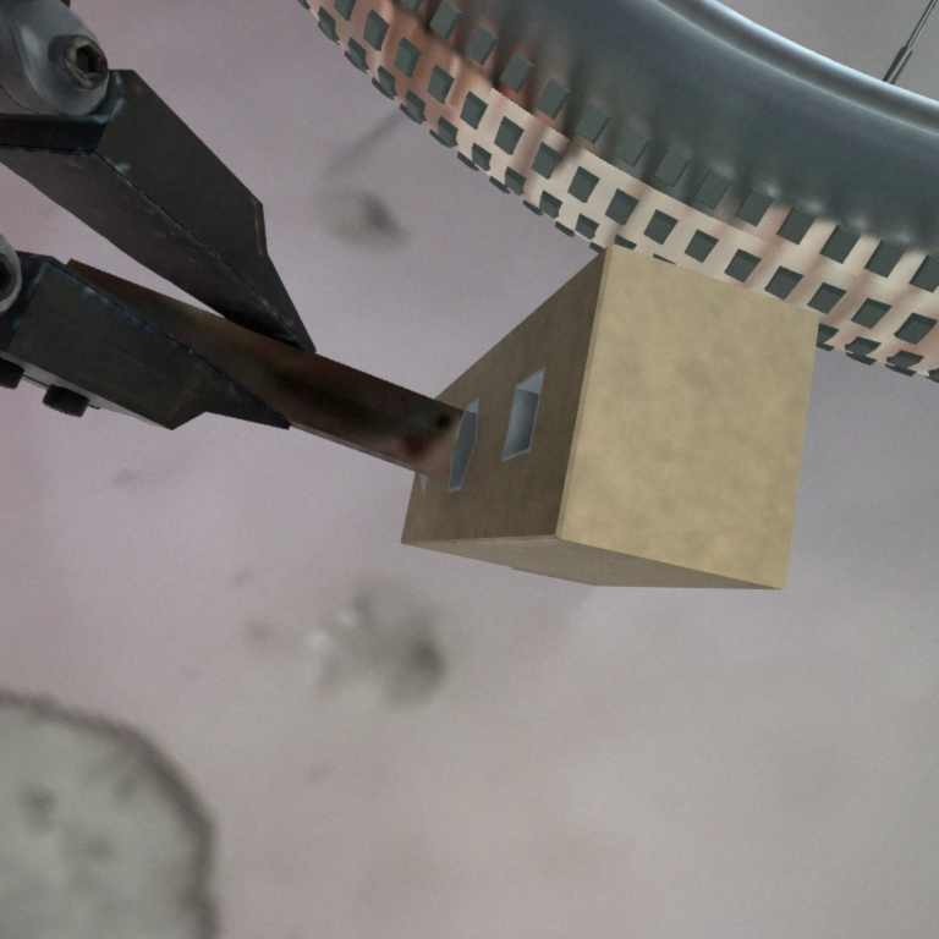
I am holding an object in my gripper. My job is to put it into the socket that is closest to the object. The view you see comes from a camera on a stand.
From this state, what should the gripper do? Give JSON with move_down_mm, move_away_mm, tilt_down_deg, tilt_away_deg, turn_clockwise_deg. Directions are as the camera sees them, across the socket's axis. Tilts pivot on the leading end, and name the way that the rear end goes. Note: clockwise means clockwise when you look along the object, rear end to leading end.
{"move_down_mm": -0.5, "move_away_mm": 0.1, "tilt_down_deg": 4, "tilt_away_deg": -3, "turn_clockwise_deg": 0}
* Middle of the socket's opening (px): (463, 446)
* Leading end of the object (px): (450, 445)
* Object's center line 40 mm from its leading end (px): (247, 377)
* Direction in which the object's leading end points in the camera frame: [0.93, 0.31, 0.19]
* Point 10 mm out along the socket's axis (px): (414, 434)
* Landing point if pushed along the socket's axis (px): (462, 448)
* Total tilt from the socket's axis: 5°
